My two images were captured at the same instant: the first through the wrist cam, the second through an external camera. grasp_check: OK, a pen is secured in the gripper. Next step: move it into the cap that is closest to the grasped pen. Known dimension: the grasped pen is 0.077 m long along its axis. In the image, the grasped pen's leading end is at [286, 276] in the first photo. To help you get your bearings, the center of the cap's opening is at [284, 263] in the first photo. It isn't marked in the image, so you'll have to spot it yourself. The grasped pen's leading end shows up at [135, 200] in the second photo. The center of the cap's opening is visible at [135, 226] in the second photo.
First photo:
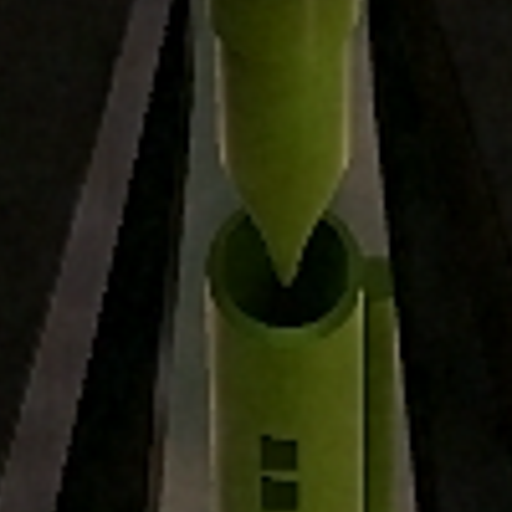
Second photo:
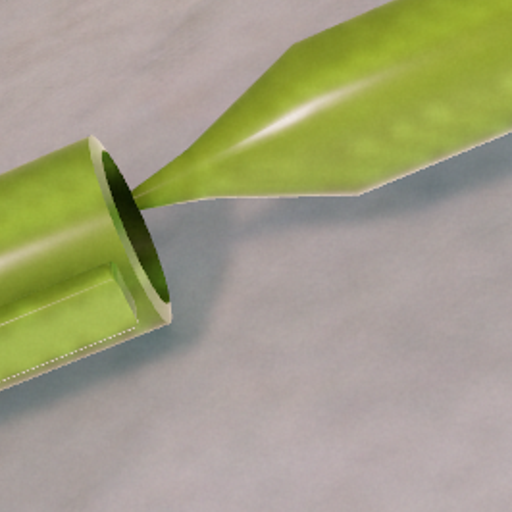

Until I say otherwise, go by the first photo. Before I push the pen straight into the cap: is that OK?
Yes. It's lined up and straight, so guide it straight in.
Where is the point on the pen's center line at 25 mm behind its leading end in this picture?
[283, 57]
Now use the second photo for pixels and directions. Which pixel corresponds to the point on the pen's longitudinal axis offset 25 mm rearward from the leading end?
[458, 63]
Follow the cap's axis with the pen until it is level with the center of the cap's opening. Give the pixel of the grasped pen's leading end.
[124, 205]
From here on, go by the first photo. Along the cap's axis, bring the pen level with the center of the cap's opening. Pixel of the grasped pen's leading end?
[286, 284]
